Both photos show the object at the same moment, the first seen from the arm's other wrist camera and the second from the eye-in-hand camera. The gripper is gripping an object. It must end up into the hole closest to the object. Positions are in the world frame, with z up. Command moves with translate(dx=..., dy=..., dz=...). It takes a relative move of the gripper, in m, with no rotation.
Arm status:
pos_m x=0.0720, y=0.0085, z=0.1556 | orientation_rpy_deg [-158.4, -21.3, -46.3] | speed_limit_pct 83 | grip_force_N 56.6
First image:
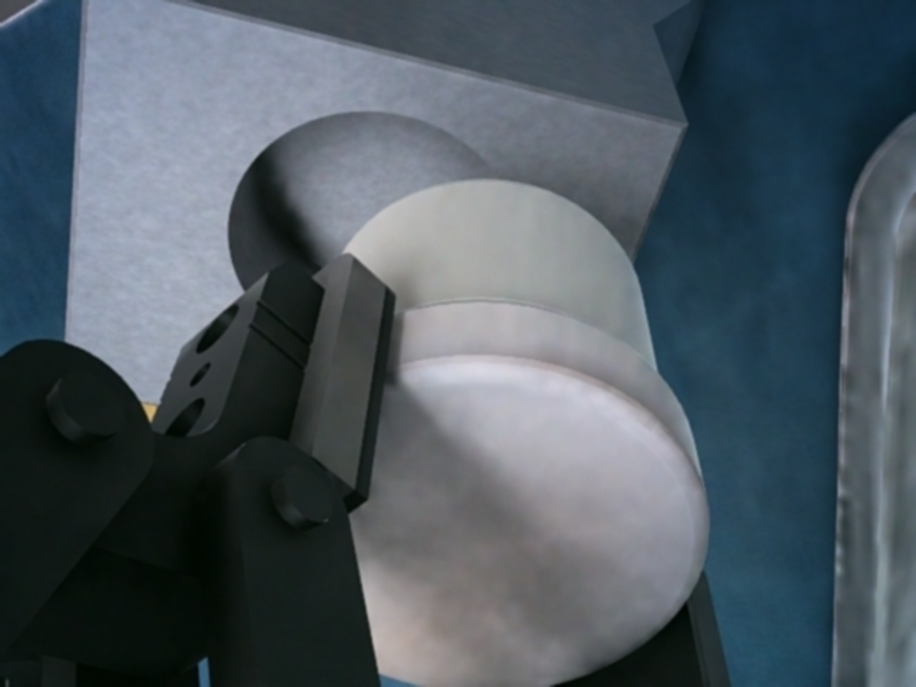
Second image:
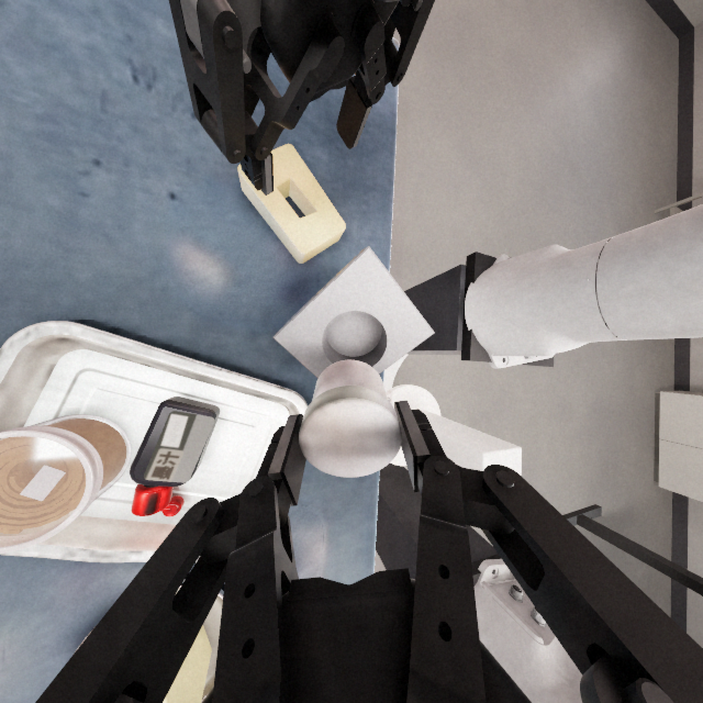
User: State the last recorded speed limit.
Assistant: 83%
